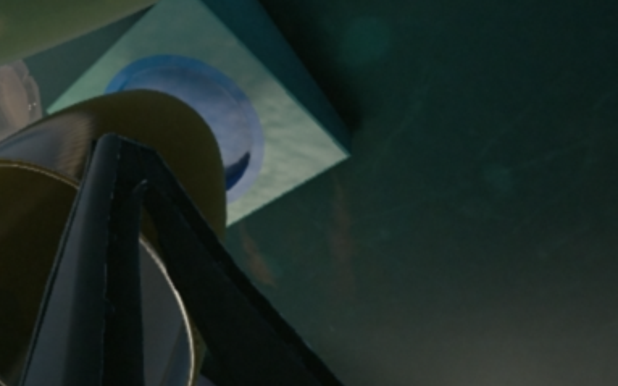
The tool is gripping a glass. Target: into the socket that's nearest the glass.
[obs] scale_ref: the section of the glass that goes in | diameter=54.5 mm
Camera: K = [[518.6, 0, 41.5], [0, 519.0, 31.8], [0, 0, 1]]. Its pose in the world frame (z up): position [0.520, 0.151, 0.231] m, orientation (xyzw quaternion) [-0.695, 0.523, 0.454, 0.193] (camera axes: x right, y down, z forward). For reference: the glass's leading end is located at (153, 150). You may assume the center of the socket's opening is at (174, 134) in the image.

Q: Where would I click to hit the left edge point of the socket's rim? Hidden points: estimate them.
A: (108, 119)
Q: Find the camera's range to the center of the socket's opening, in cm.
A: 22.2 cm
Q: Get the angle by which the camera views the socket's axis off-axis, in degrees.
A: 30
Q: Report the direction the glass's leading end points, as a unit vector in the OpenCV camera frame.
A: [0.51, -0.26, 0.82]
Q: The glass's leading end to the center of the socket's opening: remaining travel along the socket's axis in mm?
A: 27 mm
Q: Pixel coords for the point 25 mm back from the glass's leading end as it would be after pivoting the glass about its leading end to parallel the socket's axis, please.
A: (128, 183)
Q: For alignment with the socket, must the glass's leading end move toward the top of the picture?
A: No
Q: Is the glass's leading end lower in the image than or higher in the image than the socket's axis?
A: Higher
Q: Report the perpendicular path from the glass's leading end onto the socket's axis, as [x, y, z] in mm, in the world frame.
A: [-5.4, -0.9, 0.3]
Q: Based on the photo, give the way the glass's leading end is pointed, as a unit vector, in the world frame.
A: [-0.10, 0.43, -0.90]
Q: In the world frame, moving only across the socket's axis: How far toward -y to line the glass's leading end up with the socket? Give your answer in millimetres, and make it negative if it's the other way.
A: 1
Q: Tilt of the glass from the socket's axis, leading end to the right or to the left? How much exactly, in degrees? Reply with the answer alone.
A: 0°
